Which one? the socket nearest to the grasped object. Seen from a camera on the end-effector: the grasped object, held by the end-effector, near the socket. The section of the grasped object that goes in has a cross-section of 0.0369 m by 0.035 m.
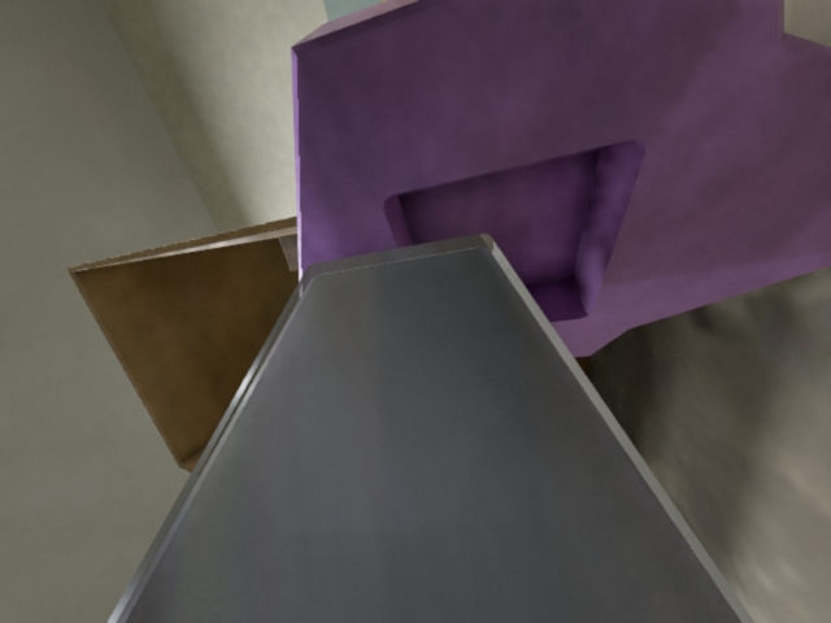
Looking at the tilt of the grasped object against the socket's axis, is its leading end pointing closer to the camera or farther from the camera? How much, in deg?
Closer, 15°
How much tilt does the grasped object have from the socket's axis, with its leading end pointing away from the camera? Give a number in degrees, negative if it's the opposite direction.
-15
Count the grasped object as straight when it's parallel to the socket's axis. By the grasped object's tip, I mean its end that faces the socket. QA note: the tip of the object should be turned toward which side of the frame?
Right
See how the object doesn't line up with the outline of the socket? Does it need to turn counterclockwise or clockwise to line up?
counterclockwise
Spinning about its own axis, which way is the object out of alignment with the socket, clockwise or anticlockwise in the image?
It's out clockwise.
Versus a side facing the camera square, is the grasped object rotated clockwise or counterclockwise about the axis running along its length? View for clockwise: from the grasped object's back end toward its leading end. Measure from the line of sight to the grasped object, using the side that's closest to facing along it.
Counterclockwise
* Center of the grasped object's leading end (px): (413, 296)
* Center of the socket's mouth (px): (505, 269)
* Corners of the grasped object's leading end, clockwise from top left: (298, 264), (496, 228), (489, 317), (367, 333)
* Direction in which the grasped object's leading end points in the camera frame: [-0.06, -0.90, 0.43]
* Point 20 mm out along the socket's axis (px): (526, 354)
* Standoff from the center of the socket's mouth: 6.8 mm
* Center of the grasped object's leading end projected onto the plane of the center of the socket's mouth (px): (414, 271)
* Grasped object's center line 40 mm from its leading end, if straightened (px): (404, 577)
